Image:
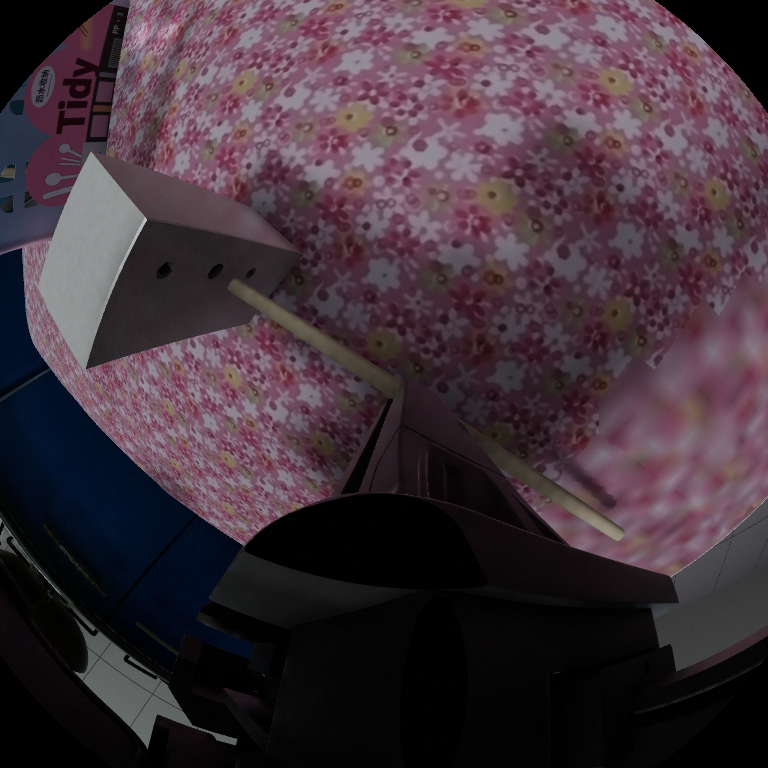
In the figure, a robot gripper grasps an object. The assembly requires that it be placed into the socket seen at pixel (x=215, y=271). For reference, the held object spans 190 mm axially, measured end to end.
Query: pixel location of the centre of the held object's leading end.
x=232, y=283

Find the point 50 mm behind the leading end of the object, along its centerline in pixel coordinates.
x=372, y=374

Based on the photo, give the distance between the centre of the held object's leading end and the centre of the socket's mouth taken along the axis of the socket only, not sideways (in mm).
3.2 mm

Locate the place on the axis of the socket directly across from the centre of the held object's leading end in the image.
x=222, y=278

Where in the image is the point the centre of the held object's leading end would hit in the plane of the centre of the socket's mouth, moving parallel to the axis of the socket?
x=225, y=277

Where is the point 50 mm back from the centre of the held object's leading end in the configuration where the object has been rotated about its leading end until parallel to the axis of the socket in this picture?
x=352, y=401

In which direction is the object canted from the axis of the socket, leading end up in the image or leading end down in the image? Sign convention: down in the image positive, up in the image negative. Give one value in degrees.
11

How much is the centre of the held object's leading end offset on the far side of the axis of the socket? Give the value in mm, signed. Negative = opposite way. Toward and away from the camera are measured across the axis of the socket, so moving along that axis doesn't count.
7.4

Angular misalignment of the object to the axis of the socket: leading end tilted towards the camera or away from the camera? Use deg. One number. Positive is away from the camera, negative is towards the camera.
-1

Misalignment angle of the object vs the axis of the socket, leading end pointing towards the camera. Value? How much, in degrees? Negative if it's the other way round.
1
